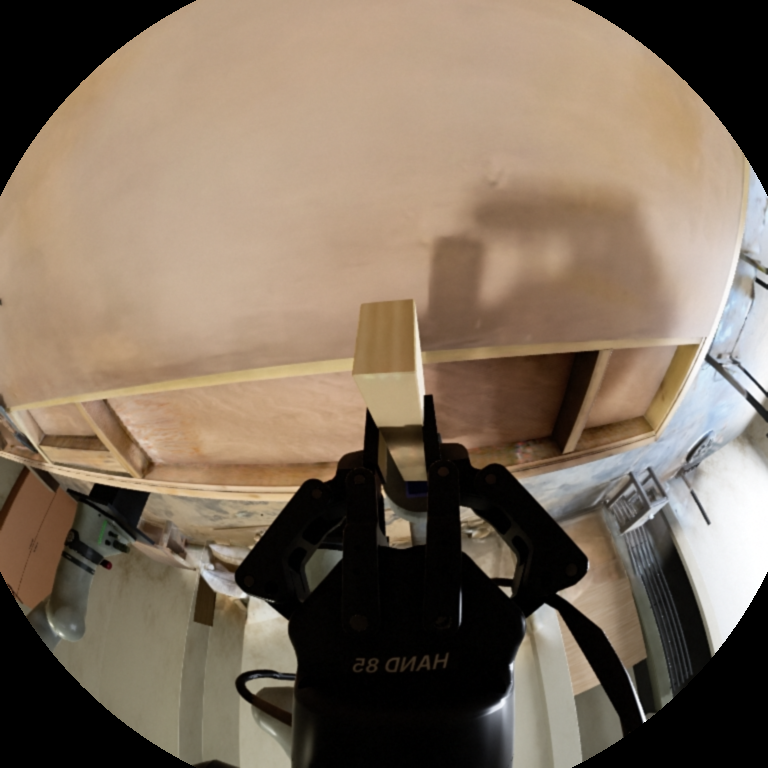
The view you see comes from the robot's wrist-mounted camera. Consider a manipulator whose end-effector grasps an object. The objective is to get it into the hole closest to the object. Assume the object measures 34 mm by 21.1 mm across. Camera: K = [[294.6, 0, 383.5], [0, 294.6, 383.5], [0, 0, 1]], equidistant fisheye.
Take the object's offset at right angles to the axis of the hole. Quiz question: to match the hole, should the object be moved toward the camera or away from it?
Toward it

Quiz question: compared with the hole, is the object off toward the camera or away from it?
Away from it

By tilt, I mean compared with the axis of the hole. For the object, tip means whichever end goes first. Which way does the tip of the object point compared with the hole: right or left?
Right

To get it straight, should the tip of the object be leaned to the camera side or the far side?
Lean it 8° to the camera side.

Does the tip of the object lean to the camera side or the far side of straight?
It leans to the far side, by 8°.

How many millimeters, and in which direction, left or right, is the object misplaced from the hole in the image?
3 mm, left

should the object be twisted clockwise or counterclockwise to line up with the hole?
counterclockwise

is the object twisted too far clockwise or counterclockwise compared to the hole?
clockwise

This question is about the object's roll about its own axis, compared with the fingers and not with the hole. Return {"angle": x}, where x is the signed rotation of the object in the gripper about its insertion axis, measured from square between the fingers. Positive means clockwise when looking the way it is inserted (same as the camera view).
{"angle": 4}

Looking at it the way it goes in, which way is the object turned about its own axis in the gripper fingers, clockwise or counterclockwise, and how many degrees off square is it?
4° clockwise
